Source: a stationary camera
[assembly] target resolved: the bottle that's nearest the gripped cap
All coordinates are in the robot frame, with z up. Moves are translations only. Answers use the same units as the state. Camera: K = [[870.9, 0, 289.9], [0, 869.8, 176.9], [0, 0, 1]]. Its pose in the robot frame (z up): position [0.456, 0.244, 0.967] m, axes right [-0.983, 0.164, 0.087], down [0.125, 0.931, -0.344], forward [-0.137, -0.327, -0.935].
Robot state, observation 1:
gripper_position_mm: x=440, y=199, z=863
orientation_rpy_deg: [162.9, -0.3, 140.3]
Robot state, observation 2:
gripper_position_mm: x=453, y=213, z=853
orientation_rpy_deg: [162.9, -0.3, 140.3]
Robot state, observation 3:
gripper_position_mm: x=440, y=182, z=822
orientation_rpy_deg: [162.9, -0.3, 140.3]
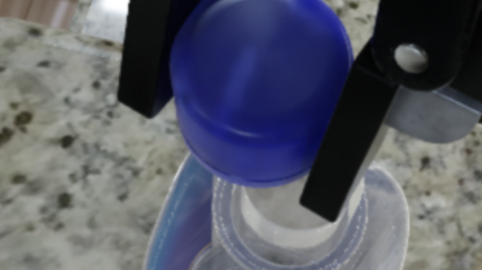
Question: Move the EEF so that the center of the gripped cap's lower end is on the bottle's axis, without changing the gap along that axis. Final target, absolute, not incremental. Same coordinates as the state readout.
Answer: x=433, y=192, z=822
